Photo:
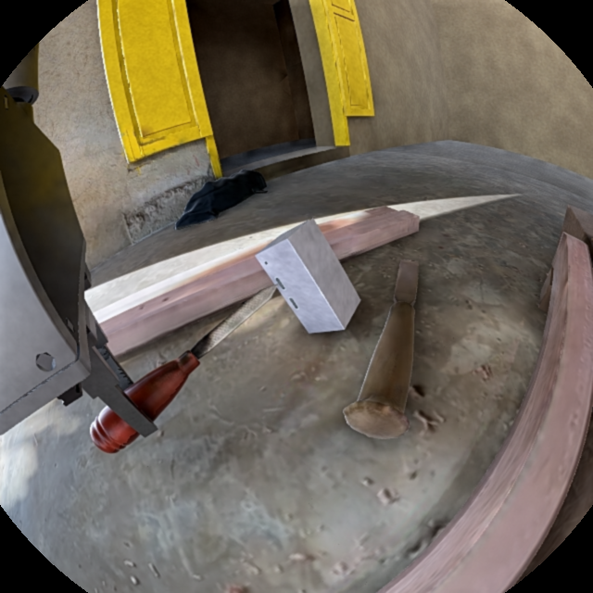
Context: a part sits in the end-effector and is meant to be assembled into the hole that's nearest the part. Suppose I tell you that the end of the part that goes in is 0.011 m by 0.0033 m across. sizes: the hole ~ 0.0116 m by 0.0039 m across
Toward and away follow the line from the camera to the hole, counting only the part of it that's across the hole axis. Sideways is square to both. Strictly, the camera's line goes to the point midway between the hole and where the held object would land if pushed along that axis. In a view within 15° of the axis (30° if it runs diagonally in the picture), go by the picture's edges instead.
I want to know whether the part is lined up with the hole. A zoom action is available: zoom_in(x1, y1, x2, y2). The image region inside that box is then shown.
zoom_in(210, 240, 310, 340)
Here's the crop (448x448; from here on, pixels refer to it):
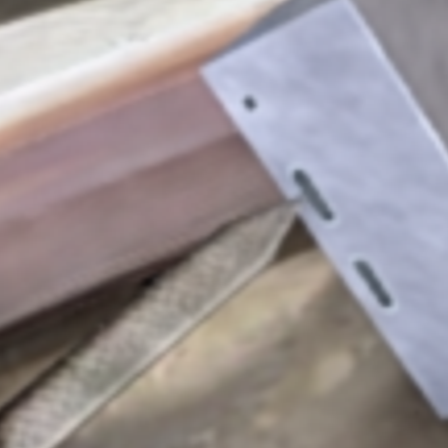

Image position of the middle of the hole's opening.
(313, 196)

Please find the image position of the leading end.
(301, 199)

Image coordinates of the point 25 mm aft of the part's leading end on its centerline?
(202, 282)

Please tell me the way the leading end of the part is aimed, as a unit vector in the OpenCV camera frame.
[0.68, -0.61, 0.42]

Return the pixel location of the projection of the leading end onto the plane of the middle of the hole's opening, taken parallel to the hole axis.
(306, 194)

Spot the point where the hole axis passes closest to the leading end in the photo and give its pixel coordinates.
(308, 201)

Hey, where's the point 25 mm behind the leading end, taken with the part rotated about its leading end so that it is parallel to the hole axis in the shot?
(222, 282)

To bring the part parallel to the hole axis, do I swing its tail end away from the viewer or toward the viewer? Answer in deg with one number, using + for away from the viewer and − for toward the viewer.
-14

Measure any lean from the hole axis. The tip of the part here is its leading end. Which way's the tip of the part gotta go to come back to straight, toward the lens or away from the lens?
Away

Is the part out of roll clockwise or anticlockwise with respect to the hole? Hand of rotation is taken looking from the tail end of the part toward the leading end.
anticlockwise

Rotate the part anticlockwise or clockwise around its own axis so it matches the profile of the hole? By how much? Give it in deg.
12 degrees clockwise
